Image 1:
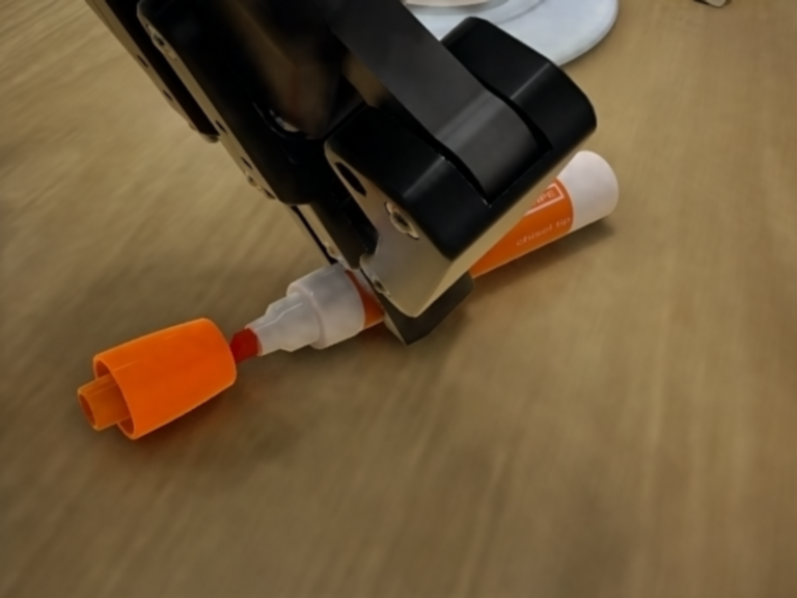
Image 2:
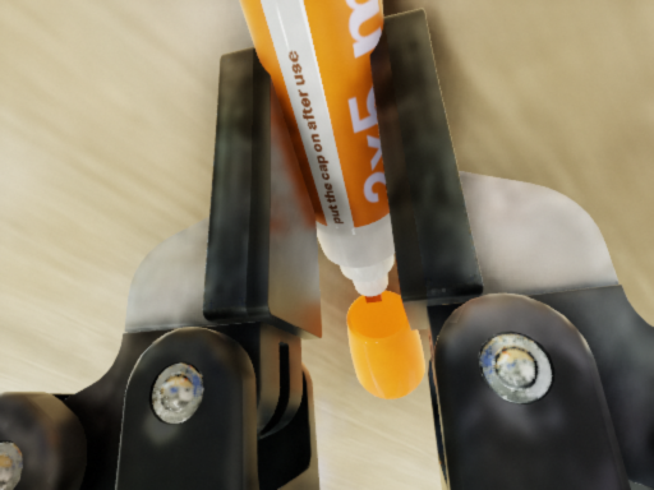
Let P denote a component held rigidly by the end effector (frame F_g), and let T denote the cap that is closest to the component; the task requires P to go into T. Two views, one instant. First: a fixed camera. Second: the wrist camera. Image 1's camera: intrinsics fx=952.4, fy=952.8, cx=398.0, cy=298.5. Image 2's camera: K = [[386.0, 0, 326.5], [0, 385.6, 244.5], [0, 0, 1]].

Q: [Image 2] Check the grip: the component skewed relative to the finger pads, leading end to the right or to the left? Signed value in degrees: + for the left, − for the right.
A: 1

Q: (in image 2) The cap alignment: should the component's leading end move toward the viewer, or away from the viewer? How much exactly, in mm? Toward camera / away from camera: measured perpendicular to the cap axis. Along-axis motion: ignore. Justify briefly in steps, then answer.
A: Image 2: leading end at (374, 297), cap at (378, 314)
Image 1: leading end at (229, 355), cap at (217, 351)
Let g be the gap along the axis, d the offset away from image 2's camera, and s the offset to the right in image 2
s ≈ 0.0 mm
In image 2 it looks 4.0 mm out along the axis: 0.61 g + 0.79 d = 4.0
In image 1 it looks 1.7 mm out along the axis: 0.95 g - 0.25 d + 0.19 s = 1.7
Solving: g = 2.6 mm, d = 3.1 mm
=> Toward, 3.1 mm

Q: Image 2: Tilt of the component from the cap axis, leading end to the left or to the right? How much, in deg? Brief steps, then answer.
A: Leading end at (374, 297)
50 mm back along its center line: (329, 81)
If it were straight, that would be at (328, 79)
The difference has a component of 0.5 px to the right
At about 6.9 px/mm, that's 0.5 / 6.9 = 0.1 mm
Its back end leans asin(0.1 / 50) = 0° that way
=> 0°

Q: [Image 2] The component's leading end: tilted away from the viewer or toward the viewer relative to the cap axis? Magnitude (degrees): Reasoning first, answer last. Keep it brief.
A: If it were straight, the component would be seen about 40° from end-on
It's seen about 39° from end-on
Its back end leans 40 - 39 = 1° toward the viewer, so its leading end points away from the viewer
=> Away, 1°
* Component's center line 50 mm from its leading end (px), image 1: (414, 269)
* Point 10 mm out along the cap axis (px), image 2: (372, 285)
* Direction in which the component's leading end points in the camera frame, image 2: [0.21, 0.72, 0.66]
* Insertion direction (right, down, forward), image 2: [0.22, 0.72, 0.65]
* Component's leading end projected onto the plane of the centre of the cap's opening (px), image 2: (376, 304)
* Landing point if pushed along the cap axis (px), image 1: (218, 360)
